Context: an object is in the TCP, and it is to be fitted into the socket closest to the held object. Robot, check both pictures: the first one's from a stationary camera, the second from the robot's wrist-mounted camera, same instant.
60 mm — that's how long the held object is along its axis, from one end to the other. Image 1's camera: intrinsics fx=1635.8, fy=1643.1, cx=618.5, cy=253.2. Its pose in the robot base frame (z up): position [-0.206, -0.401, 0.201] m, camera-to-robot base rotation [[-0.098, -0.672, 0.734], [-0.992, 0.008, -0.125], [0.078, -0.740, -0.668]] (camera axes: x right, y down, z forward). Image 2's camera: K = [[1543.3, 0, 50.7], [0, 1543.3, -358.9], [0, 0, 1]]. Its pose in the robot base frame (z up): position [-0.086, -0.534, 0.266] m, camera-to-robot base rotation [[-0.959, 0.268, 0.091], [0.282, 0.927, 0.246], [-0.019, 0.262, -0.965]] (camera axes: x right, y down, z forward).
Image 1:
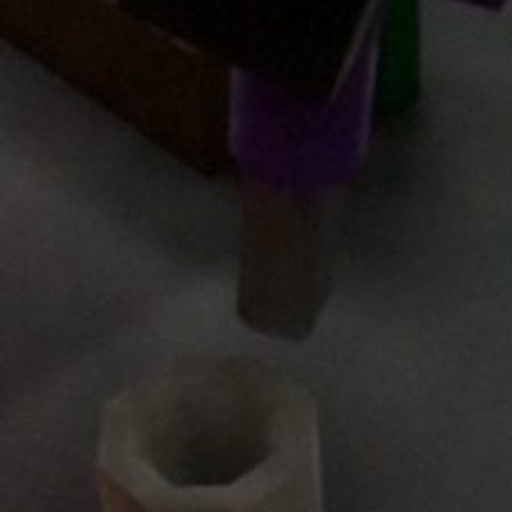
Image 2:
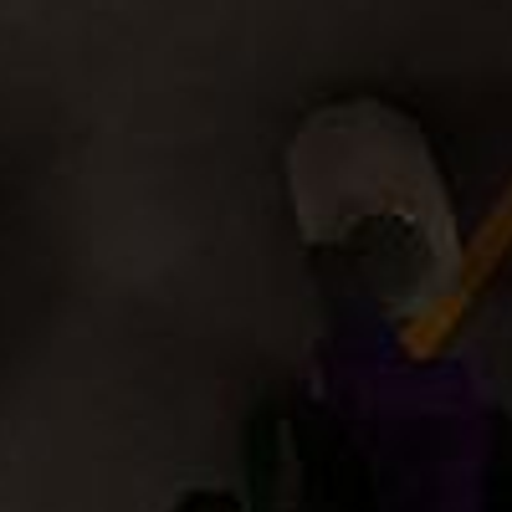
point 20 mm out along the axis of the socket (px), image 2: (413,352)

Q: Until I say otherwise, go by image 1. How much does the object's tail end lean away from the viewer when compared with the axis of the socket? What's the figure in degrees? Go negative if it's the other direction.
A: -4
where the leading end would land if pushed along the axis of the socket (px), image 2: (318,225)
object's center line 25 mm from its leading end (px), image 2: (361,366)

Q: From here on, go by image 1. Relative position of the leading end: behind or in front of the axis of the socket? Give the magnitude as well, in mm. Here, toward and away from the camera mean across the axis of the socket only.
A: 6.9 mm behind

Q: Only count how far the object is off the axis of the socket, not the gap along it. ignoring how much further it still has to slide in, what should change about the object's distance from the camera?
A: make it closer

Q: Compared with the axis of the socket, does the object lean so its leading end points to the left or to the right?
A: left

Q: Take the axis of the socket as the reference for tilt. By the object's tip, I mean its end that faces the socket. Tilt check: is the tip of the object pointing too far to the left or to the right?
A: left
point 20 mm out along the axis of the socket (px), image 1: (188,291)

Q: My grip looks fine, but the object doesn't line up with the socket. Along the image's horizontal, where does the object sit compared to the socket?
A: To the right of it.

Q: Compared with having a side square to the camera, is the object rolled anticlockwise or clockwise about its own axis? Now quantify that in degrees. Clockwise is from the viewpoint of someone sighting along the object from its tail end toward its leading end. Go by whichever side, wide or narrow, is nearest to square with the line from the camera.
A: 16° clockwise
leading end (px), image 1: (283,320)
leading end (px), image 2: (327,260)
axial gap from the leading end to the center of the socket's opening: 7.9 mm
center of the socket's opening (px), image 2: (385,257)
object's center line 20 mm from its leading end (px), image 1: (295,181)
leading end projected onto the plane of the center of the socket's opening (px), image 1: (288,371)
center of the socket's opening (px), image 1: (207,429)
